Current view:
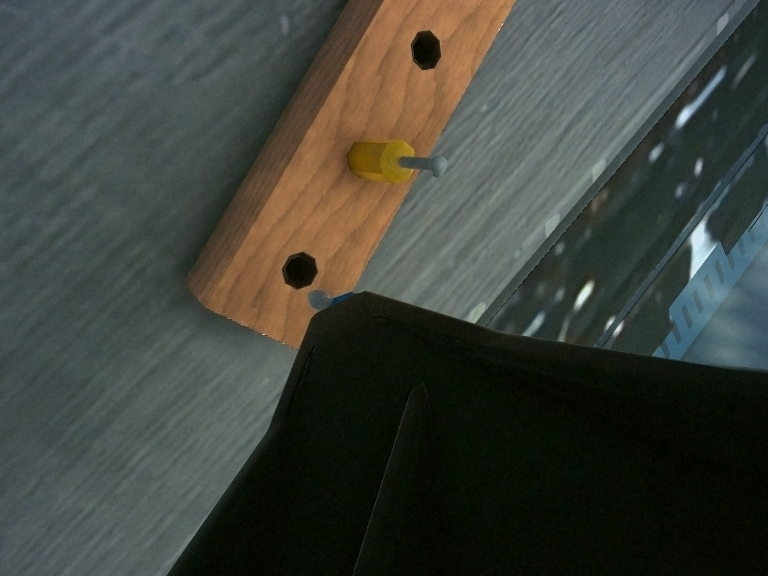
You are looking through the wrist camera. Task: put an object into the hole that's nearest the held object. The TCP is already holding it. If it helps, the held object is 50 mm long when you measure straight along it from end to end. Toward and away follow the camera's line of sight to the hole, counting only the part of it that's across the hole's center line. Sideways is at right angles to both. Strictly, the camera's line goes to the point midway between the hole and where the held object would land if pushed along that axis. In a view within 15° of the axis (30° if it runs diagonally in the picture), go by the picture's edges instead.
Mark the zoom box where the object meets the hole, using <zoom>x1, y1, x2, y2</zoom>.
<zoom>220, 220, 340, 340</zoom>
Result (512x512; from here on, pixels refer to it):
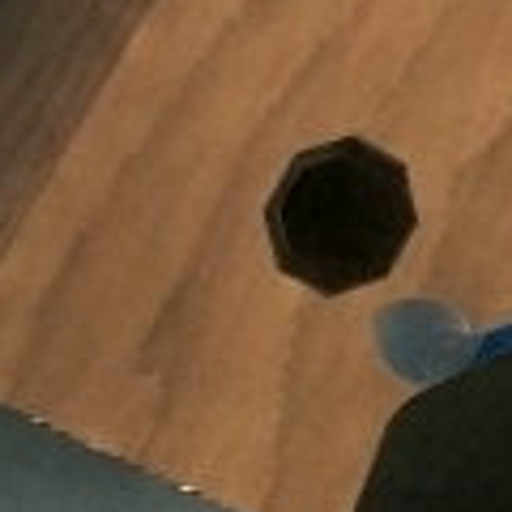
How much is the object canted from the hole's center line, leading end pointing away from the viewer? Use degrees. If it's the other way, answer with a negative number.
-1
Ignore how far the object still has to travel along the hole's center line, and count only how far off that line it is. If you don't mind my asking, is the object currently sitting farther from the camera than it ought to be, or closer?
closer
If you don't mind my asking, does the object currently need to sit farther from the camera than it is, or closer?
farther
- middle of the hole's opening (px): [341, 216]
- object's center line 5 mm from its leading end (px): [425, 342]
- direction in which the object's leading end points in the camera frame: [-0.53, -0.23, 0.82]
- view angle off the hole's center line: 25 deg
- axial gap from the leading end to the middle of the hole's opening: 0.0139 m
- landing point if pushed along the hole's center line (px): [288, 258]
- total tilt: 1 deg
